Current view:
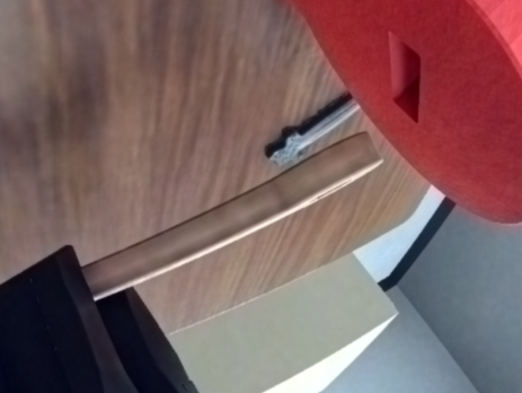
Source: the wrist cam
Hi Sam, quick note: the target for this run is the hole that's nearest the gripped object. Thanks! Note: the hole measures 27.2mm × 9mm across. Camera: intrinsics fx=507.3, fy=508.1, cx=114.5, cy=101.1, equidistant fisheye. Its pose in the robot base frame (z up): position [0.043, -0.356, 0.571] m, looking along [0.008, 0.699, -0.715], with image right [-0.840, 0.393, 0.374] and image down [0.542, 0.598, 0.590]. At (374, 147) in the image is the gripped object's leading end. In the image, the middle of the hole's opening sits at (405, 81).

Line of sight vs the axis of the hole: 68°
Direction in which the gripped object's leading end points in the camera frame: [0.87, -0.45, -0.17]
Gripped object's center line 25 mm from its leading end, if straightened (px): (281, 223)
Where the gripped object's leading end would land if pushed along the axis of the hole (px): (423, 104)
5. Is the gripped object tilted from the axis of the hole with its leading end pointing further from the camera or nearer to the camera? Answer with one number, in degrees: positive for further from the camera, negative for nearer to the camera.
-1
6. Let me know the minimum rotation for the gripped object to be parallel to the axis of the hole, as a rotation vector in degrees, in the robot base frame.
[1, -10, 4]
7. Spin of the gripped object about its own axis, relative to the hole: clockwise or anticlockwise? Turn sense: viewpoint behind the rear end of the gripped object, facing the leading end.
Clockwise
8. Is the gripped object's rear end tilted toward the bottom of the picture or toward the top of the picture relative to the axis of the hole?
Up
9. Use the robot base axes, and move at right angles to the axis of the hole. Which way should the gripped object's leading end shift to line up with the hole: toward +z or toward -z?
-z
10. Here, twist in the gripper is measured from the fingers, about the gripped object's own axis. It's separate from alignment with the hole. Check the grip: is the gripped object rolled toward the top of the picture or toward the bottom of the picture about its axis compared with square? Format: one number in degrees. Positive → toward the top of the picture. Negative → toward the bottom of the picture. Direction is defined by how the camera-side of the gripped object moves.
-10
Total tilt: 11°
